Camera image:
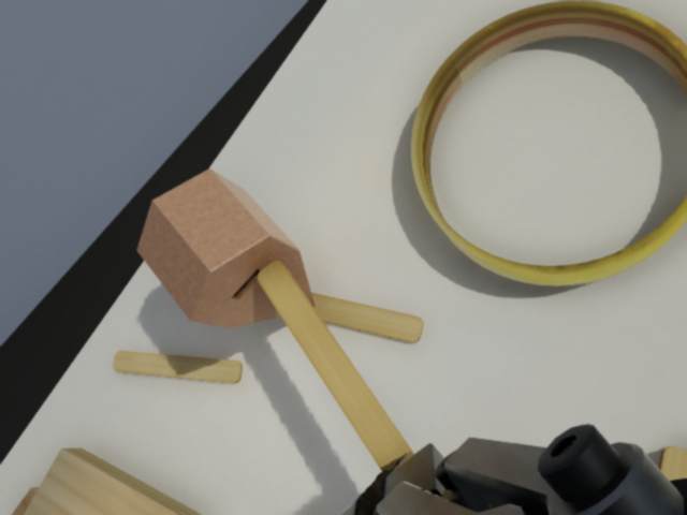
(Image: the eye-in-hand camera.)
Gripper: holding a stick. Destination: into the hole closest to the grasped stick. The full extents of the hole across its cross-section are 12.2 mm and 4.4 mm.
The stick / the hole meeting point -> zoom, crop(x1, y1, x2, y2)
crop(200, 230, 340, 370)
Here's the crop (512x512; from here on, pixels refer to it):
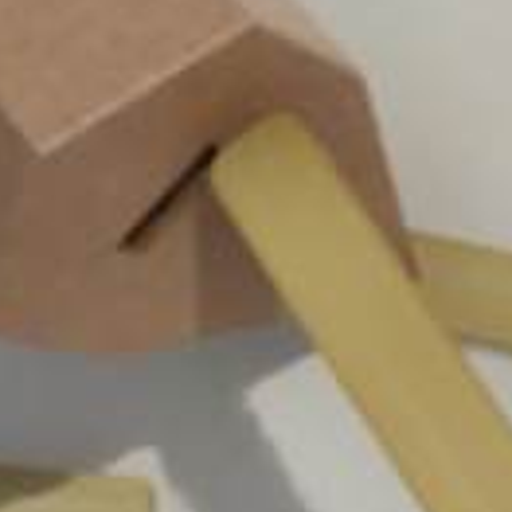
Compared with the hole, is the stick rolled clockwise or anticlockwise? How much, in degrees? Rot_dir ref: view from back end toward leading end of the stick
13 degrees clockwise
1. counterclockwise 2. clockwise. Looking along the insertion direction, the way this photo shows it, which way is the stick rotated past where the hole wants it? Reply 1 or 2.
2
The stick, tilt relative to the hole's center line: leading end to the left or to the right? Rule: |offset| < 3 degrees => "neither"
right
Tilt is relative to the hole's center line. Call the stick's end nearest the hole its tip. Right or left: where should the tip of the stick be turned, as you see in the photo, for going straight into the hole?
left
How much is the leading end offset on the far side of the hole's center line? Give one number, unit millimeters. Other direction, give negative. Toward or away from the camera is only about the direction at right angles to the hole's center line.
-1.9
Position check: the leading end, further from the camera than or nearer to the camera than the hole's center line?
nearer
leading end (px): (247, 137)
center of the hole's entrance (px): (174, 201)
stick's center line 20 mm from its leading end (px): (367, 317)
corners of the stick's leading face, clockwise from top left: (200, 164), (286, 103), (292, 111), (207, 171)
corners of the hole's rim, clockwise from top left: (209, 144), (235, 155), (140, 257), (113, 248)
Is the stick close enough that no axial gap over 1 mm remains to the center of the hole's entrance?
yes
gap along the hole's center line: 0.8 mm
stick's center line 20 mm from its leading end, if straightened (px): (389, 301)
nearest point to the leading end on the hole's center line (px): (180, 208)
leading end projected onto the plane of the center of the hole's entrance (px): (241, 131)
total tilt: 6 degrees
